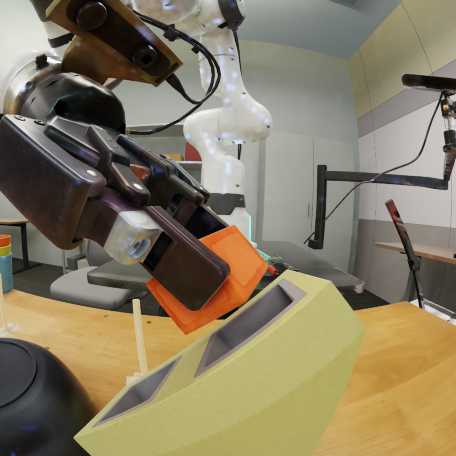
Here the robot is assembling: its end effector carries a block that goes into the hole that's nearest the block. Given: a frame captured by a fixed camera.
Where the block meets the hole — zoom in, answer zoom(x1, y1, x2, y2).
zoom(150, 240, 350, 440)
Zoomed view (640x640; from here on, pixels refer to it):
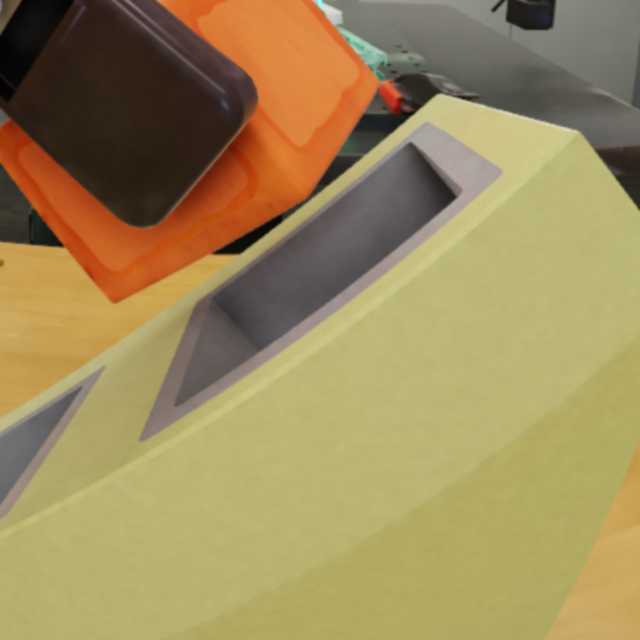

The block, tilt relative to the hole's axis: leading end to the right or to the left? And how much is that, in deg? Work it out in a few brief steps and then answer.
Leading end at (255, 194)
10 mm back along its center line: (212, 140)
If it were straight, that would be at (210, 141)
The difference has a component of 1.4 px to the right
At about 6.93 px/mm, that's 1.4 / 6.93 = 0.2 mm
Its rear end leans asin(0.2 / 10) = 1° that way, so its leading end points to the left
So: left, 1°

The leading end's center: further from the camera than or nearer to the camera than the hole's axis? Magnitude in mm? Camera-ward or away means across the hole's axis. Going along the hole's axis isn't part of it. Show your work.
Leading end at (255, 194), hole at (313, 257)
Gap along the axis ≈ 11.1 mm
Pushed straight in, it lands at (303, 250)
Its miss has a component of 11.4 px further from the camera
Scale that way ≈ 1.59 px/mm
Offset = 11.4 / 1.59 = 7.2 mm
So: further, 7.2 mm

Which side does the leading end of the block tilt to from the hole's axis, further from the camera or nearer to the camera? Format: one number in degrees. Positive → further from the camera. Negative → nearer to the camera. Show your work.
If it were straight, the block would be seen about 83° from end-on
It's seen about 81° from end-on
Its rear end leans 83 - 81 = 2° nearer to the camera, so its leading end points further from the camera
So: 2

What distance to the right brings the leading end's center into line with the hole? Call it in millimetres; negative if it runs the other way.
0.4

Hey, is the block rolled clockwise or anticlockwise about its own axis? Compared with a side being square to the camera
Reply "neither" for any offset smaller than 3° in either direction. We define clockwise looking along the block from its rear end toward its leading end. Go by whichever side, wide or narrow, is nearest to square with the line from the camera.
clockwise

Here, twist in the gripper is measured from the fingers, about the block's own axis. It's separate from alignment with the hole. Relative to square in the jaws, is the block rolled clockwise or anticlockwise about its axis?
clockwise

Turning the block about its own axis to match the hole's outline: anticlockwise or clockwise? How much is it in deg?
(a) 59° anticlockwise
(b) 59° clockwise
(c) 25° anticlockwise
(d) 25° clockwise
c

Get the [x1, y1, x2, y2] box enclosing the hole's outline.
[171, 140, 470, 410]

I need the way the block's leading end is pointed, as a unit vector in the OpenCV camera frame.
[0.62, 0.78, -0.10]

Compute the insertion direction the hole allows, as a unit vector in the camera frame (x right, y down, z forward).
[0.64, 0.76, -0.14]

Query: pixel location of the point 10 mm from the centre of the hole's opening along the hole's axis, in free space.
(266, 202)

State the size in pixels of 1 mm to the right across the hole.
7.4
